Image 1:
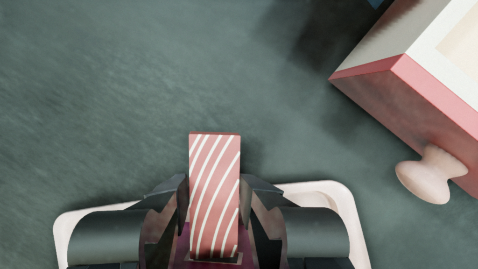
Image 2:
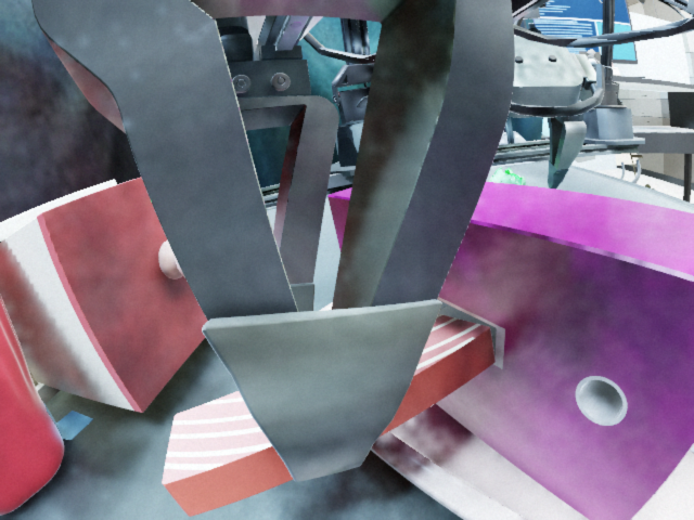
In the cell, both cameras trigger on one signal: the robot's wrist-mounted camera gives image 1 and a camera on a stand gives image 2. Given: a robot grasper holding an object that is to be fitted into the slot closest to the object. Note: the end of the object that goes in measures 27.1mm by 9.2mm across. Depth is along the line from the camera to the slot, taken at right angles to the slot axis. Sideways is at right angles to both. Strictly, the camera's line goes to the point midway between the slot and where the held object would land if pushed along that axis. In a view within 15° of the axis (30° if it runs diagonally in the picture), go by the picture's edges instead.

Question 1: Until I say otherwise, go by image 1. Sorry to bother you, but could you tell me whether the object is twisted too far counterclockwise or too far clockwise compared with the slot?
Counterclockwise
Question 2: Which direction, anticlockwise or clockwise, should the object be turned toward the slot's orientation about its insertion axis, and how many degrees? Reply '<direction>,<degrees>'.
clockwise,13
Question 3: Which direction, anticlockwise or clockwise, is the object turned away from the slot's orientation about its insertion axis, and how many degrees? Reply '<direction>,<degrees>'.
anticlockwise,13
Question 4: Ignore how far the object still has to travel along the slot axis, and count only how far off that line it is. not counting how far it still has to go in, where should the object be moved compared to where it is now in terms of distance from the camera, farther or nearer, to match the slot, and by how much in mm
nearer, 2.5 mm
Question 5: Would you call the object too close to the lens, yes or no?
No
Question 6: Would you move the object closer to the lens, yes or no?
Yes
